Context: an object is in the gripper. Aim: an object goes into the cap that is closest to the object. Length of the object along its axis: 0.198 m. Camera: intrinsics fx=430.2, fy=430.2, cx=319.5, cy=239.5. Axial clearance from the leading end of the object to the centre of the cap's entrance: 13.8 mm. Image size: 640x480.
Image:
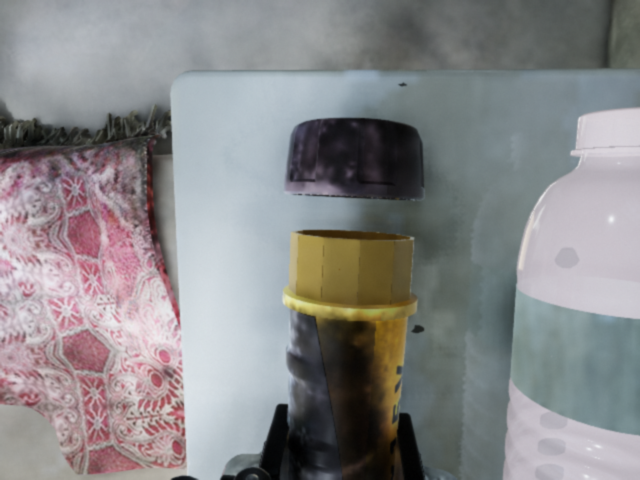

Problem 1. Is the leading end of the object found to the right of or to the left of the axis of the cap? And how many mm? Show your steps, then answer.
Leading end at [352, 234], cap at [353, 197]
Gap along the axis ≈ 13.8 mm
Pushed straight in, it lands at [354, 197]
Its miss has a component of 1.7 px right
Scale that way ≈ 2.7 px/mm
Offset = 1.7 / 2.7 = 0.6 mm
Answer: 0.6 mm right
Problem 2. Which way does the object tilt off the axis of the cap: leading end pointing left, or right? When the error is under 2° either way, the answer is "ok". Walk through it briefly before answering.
Leading end at [352, 234]
50 mm back along its center line: [345, 364]
If it were straight, that would be at [345, 364]
The difference has a component of 0.2 px right
At about 2.62 px/mm, that's 0.2 / 2.62 = 0.1 mm
Its back end leans asin(0.1 / 50) = 0° that way
Answer: ok
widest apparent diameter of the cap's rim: 126 px
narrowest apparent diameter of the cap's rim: 2 px
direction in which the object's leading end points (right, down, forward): [0.05, -0.99, -0.09]
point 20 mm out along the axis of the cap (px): [350, 250]
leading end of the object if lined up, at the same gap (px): [351, 233]
